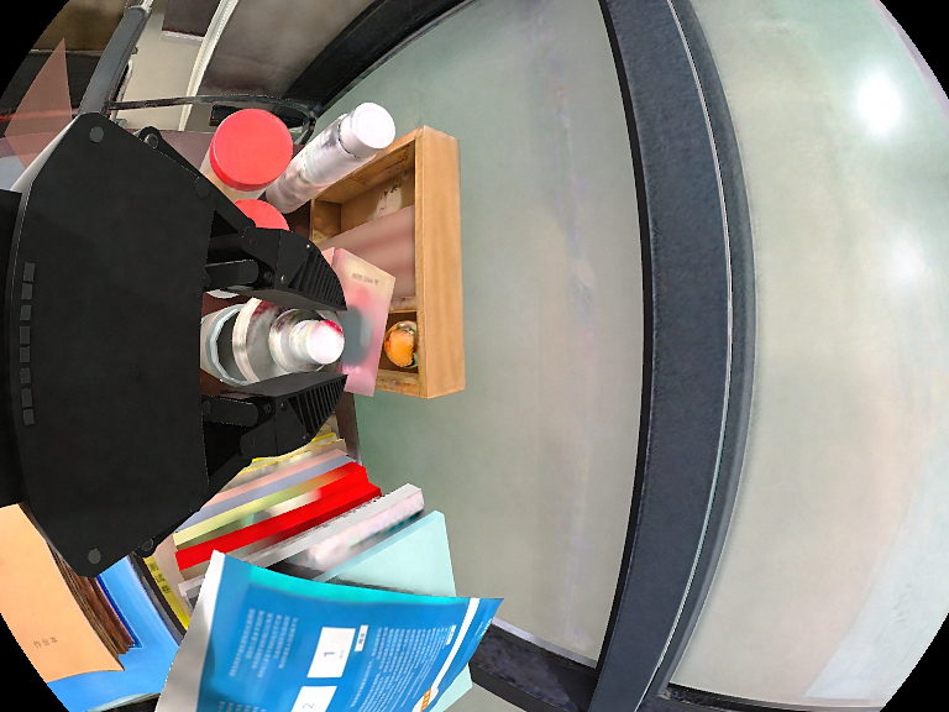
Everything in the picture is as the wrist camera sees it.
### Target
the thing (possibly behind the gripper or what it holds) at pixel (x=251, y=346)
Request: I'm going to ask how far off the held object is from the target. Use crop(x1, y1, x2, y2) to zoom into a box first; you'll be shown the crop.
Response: crop(140, 240, 330, 430)
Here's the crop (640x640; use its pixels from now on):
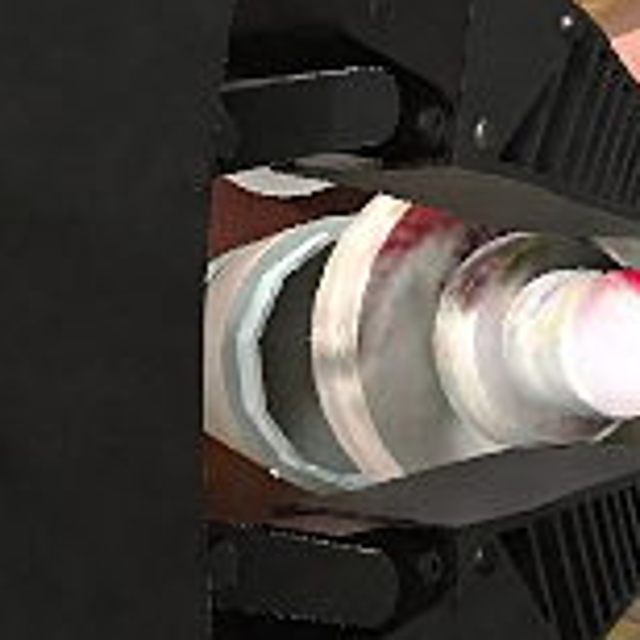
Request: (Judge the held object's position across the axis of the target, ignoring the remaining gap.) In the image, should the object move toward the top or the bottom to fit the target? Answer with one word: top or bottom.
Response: bottom
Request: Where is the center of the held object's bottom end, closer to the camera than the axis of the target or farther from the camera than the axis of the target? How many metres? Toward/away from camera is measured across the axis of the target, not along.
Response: 0.0049 m farther
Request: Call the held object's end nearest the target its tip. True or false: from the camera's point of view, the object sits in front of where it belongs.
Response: False
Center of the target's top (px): (376, 358)
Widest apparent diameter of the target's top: 268 px
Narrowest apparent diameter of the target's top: 241 px
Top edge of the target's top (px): (386, 224)
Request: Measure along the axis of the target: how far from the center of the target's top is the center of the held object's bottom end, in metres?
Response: Can't tell exactly at this size: roughly 0.0360 to 0.0640 m. A closer look would help.
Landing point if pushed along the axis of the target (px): (400, 337)
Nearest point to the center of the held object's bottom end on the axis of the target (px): (450, 365)
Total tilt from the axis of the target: 1.9°
